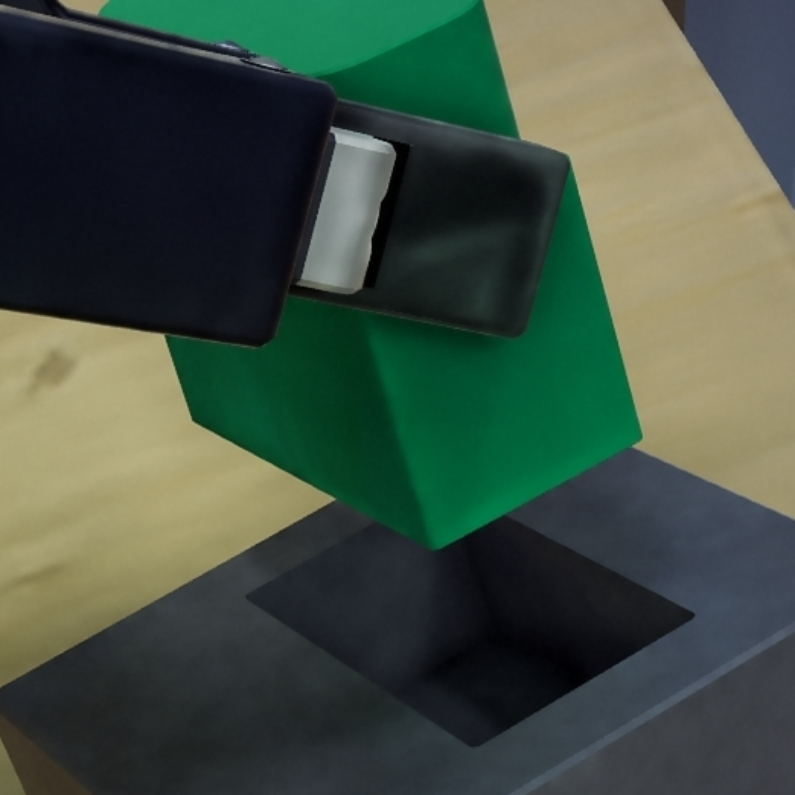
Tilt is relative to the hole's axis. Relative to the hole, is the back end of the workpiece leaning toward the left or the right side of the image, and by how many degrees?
Toward the right side, 3 degrees
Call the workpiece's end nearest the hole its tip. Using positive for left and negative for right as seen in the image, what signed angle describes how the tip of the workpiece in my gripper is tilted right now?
3°
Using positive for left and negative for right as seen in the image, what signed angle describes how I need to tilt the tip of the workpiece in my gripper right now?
-3°
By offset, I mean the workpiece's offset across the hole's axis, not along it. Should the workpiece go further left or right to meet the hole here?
left
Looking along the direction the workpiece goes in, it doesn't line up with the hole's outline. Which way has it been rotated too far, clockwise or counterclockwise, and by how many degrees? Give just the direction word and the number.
counterclockwise 2
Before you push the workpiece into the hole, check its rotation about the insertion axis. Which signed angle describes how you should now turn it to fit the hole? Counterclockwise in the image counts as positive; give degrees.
-2°
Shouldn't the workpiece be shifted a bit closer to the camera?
Yes
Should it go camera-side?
Yes.
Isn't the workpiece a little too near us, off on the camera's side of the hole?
No
